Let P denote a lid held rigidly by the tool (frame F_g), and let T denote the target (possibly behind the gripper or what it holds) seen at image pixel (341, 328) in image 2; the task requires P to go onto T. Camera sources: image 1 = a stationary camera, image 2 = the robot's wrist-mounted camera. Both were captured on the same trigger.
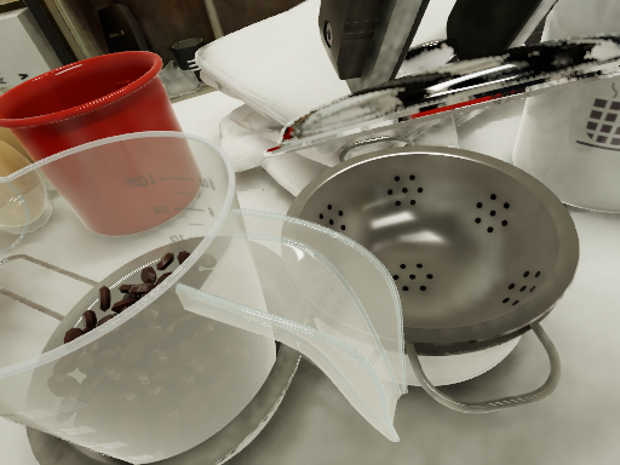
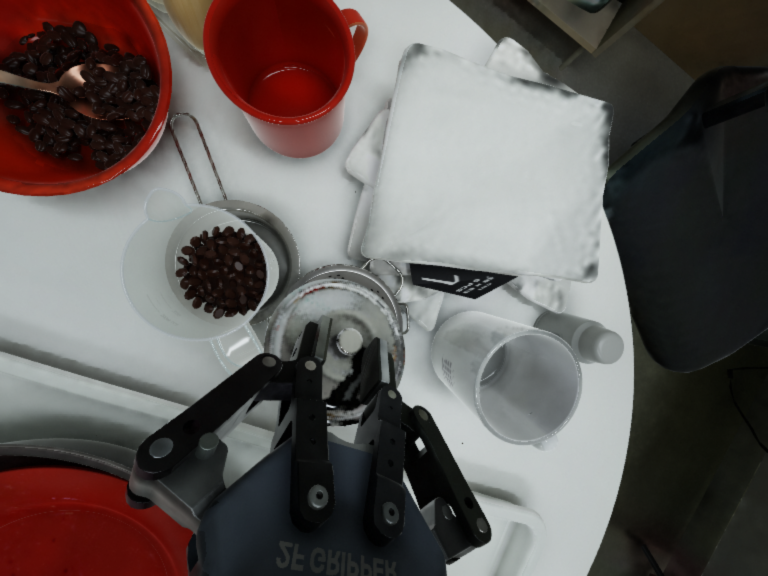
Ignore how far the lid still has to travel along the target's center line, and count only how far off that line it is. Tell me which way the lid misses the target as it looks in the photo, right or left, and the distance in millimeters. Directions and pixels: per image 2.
Left, 1.1 millimeters
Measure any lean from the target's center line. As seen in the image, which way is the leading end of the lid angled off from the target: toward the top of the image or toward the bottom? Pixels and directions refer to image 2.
bottom
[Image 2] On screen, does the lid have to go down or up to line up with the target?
Up
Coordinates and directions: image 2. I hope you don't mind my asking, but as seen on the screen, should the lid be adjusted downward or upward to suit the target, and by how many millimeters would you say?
Upward, 4.6 mm
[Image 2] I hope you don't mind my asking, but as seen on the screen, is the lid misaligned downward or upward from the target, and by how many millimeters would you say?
Downward, 4.6 mm
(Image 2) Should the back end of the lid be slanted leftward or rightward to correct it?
It should be slanted leftward.
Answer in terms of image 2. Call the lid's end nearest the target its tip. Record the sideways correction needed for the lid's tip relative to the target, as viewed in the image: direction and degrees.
Right, 18°
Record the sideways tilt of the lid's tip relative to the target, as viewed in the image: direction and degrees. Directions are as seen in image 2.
Left, 18°
